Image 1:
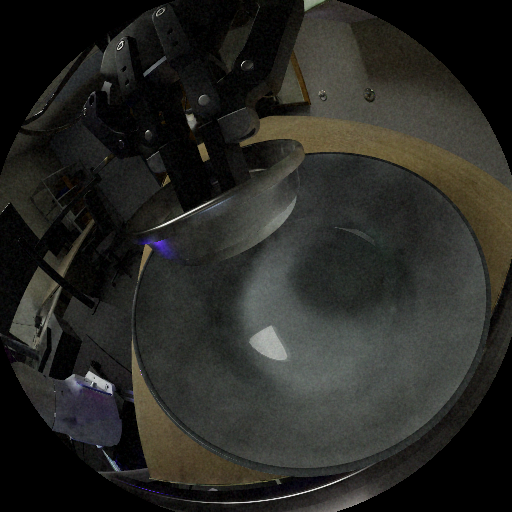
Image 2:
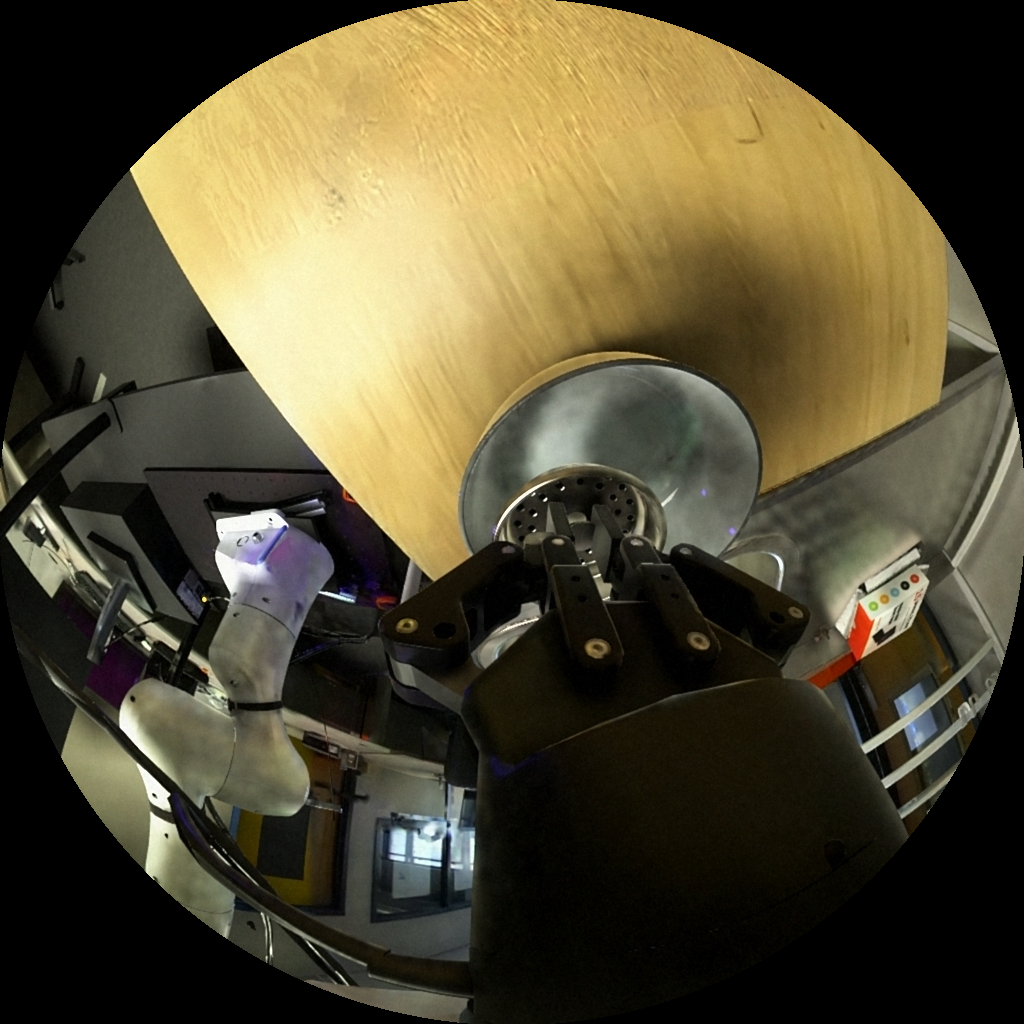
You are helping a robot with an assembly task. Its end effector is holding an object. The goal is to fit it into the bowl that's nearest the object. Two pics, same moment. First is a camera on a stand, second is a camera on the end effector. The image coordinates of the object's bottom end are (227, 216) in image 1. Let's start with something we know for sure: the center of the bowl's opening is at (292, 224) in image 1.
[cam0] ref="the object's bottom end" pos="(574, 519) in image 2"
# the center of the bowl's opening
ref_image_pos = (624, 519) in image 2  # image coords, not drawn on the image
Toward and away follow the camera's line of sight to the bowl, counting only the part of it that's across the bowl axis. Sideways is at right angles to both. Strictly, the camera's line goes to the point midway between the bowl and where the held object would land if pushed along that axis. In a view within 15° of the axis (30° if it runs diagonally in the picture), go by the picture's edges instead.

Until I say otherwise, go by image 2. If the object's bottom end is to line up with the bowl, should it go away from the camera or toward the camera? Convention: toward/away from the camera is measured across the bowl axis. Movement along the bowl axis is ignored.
Away

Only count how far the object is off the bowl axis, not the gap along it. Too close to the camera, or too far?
Too close.

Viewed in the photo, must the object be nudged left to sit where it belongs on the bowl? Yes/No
No

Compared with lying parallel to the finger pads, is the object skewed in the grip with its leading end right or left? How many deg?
0°

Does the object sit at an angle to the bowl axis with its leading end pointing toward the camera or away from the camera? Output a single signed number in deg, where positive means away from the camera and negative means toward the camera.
5

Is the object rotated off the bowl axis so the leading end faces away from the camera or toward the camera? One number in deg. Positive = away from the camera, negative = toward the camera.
5
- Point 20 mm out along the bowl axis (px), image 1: (281, 184)
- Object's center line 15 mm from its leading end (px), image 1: (214, 189)
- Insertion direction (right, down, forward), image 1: [0.32, 0.63, 0.71]
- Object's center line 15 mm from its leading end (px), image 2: (579, 538)
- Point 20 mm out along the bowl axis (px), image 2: (633, 546)
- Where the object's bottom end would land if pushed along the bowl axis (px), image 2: (572, 511)
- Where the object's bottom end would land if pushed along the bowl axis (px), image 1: (233, 226)
